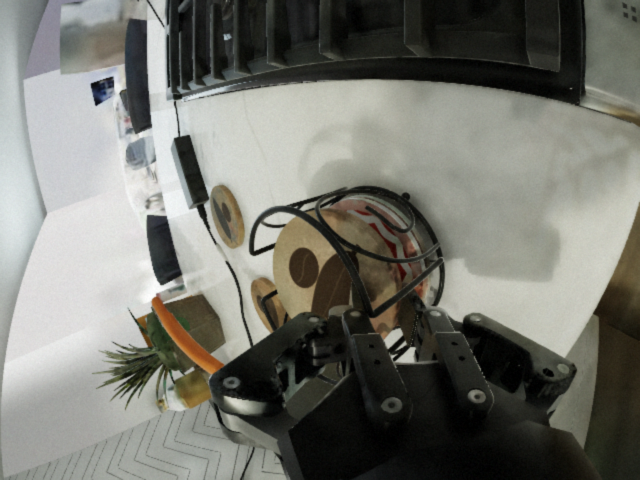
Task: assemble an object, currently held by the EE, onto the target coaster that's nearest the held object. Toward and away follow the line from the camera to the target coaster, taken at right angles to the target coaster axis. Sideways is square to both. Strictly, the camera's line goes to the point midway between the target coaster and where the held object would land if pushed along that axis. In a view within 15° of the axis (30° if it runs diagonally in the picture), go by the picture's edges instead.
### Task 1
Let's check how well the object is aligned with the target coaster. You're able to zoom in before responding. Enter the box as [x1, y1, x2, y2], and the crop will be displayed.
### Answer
[240, 140, 470, 370]
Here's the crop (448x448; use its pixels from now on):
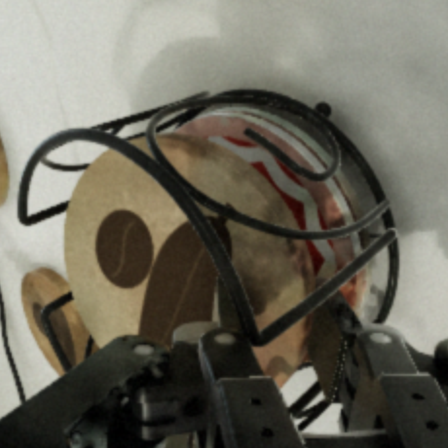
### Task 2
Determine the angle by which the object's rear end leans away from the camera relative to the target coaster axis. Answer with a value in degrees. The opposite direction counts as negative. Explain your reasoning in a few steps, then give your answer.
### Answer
Leading end at (183, 277)
10 mm back along its center line: (165, 287)
If it were straight, that would be at (161, 289)
The difference has a component of 3.7 px closer to the camera
At about 1.67 px/mm, that's 3.7 / 1.67 = 2.2 mm
Its rear end leans asin(2.2 / 10) = 13° that way, so its leading end points farther from the camera
Final answer: -13
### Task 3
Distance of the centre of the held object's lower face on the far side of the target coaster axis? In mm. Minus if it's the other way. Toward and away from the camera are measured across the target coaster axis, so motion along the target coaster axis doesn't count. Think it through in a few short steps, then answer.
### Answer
Leading end at (183, 277), target coaster at (237, 248)
Gap along the axis ≈ 28.7 mm
Pushed straight on, it lands at (237, 245)
Its miss has a component of 0.9 px closer to the camera
Scale that way ≈ 1.79 px/mm
Offset = 0.9 / 1.79 = 0.5 mm
Final answer: -0.5
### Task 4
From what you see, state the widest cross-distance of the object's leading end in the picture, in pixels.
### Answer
287 px
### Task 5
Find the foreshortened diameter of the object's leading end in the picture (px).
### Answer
217 px
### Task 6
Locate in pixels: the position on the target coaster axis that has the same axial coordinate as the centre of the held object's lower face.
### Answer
(183, 280)
